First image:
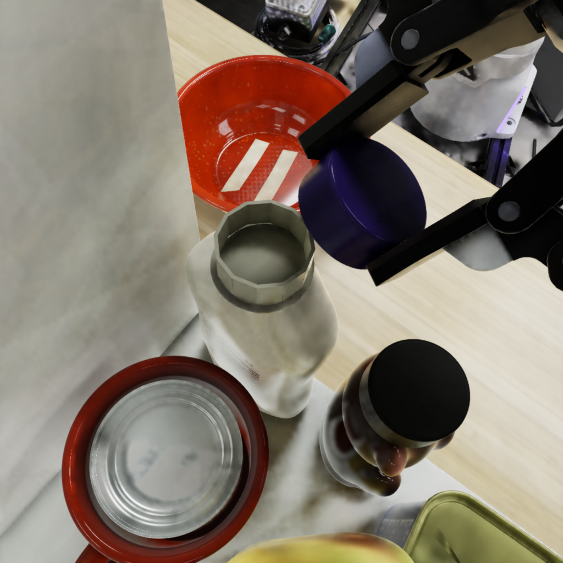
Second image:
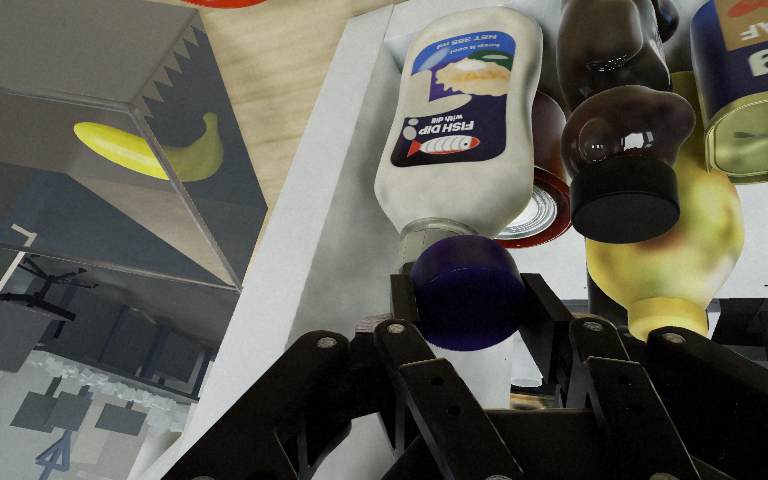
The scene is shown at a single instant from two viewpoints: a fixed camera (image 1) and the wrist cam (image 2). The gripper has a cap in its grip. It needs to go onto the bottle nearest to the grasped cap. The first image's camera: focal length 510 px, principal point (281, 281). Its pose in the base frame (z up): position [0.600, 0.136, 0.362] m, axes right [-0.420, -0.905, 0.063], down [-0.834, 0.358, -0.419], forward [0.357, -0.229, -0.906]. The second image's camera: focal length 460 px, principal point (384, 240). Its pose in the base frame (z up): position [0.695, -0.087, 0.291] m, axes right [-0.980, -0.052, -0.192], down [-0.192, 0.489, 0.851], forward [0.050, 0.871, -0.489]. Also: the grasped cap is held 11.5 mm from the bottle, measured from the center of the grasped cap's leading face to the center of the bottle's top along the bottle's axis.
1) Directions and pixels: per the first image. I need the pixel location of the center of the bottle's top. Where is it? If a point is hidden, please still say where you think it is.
(264, 242)
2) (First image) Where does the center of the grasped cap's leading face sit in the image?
(348, 215)
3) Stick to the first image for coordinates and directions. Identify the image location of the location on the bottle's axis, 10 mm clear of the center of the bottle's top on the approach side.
(265, 227)
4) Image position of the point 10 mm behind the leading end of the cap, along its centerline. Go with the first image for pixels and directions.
(366, 200)
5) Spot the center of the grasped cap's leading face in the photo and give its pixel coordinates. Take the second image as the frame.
(461, 279)
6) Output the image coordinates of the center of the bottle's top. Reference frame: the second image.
(435, 278)
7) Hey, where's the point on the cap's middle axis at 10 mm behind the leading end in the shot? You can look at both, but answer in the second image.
(466, 297)
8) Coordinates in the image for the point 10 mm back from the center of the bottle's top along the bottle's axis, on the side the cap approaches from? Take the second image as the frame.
(432, 299)
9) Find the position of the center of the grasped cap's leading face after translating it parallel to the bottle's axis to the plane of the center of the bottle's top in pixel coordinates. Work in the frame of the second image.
(465, 252)
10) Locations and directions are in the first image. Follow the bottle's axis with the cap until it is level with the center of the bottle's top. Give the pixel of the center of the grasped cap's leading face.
(342, 232)
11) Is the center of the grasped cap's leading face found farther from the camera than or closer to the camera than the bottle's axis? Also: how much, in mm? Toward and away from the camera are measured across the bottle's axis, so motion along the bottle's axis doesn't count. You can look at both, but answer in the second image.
26.7 mm closer
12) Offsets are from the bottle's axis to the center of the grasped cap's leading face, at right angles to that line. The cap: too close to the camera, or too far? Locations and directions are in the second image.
Too close
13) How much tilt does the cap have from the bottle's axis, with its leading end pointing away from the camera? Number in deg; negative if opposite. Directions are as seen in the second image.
24
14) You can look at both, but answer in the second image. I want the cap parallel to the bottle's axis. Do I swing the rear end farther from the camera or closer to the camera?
farther
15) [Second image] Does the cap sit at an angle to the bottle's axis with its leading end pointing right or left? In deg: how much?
12 deg left
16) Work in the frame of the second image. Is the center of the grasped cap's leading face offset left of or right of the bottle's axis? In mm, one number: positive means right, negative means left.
10.3
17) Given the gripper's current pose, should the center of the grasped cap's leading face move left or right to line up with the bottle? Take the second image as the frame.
left
